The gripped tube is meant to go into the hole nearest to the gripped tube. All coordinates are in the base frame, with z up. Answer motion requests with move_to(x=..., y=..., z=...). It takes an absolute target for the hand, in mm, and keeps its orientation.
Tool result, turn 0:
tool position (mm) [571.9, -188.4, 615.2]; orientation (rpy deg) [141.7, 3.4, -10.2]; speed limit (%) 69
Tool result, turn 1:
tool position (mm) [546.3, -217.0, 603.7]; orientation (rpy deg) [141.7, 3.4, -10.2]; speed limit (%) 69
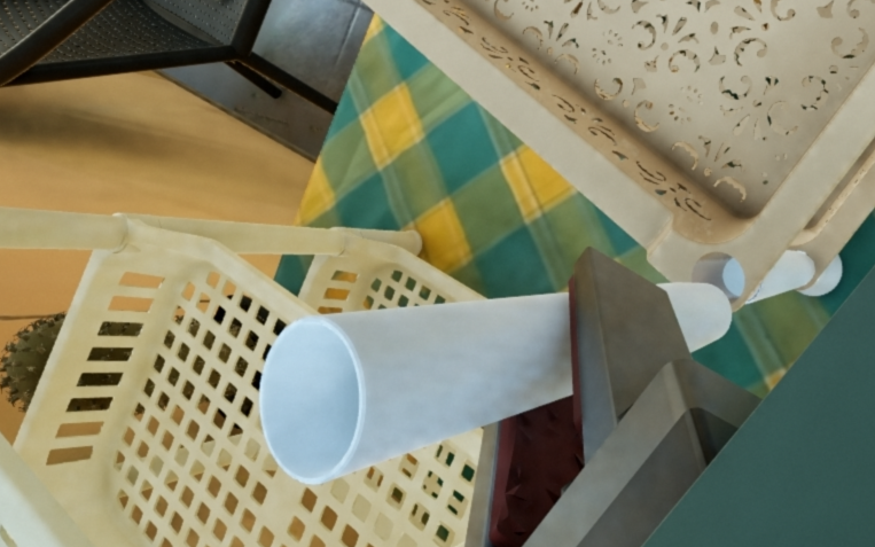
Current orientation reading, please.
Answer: [141.7, 3.4, -10.2]
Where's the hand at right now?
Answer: [546.3, -217.0, 603.7]
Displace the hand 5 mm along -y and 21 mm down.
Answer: move_to(x=546.3, y=-222.0, z=582.7)
